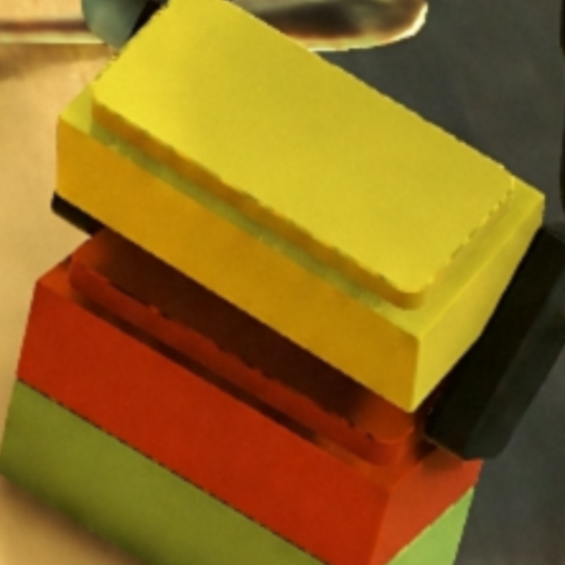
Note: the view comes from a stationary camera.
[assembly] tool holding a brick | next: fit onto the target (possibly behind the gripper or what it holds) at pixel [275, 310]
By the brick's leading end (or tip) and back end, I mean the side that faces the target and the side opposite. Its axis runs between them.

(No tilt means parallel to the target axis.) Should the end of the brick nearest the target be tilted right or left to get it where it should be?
left
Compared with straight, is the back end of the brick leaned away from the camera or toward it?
Toward the camera
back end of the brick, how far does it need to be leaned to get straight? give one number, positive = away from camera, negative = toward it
+17°
